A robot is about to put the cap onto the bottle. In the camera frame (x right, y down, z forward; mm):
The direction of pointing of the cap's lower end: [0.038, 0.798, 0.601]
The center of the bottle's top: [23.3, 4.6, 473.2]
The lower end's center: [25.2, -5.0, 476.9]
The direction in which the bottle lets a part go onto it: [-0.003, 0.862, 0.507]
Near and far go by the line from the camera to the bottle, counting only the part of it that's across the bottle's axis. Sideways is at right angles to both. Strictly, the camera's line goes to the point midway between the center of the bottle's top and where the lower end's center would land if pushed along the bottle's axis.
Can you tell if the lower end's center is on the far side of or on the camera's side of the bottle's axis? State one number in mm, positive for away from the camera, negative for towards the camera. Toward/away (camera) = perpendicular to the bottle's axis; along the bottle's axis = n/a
8.2
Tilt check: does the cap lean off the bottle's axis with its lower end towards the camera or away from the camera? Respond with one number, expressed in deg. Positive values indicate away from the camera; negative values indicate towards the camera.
7
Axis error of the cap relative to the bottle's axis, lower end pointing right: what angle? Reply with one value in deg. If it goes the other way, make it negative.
2
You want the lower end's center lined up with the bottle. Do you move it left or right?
Left
